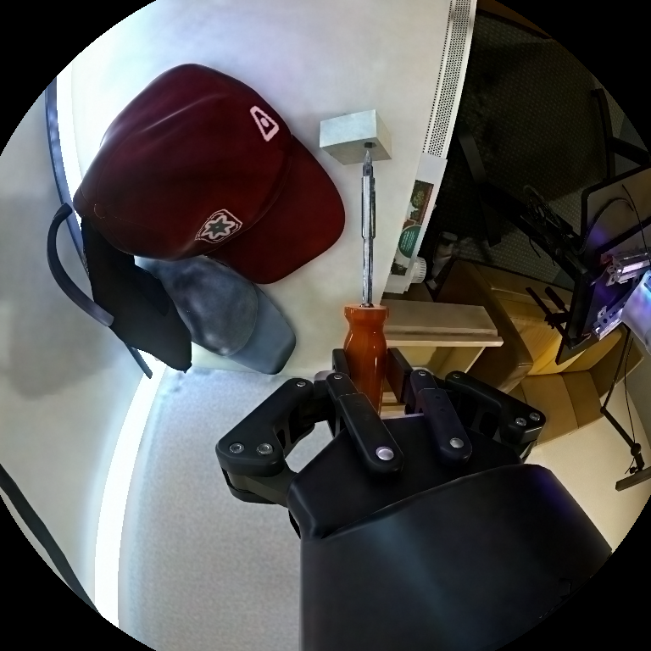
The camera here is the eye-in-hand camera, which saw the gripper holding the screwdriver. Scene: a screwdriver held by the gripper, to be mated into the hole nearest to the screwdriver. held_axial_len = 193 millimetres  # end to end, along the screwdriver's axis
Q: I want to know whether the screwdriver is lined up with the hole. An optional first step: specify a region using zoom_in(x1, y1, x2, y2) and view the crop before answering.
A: zoom_in(320, 110, 420, 210)
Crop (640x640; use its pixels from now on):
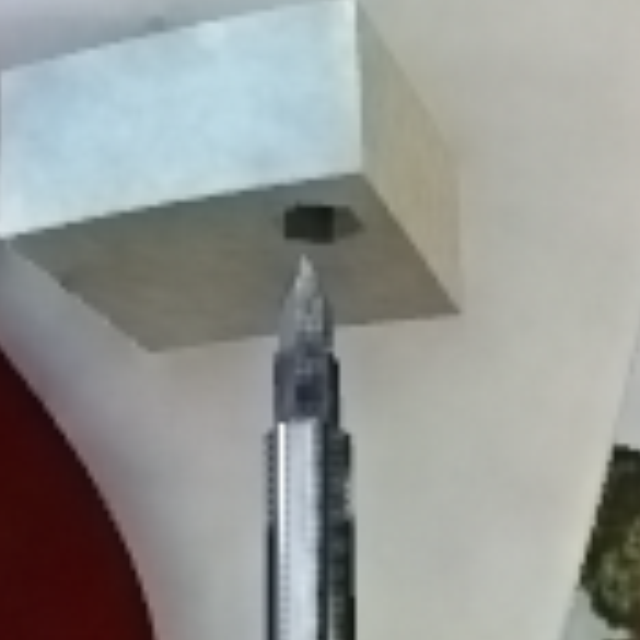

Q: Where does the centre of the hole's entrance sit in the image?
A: (317, 224)

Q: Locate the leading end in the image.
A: (303, 259)

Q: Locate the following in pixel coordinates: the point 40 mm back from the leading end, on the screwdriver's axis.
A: (310, 601)

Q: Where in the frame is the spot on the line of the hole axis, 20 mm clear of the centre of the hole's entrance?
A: (320, 382)

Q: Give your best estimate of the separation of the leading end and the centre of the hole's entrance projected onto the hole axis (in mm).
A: 6 mm

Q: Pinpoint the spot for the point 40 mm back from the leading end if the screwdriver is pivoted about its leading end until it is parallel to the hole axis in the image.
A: (306, 601)

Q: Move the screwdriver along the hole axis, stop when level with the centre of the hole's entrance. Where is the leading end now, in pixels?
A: (302, 215)

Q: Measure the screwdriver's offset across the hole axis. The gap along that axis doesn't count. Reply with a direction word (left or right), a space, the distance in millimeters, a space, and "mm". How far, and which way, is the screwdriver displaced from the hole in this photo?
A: left 2 mm

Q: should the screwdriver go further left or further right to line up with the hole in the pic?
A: further right

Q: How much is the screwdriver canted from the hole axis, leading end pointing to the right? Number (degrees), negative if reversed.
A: -0.6

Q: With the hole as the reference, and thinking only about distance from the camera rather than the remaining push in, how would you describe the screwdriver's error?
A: Closer to the camera than the target

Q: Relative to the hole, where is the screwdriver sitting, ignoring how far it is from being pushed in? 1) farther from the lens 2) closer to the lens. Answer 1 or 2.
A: 2
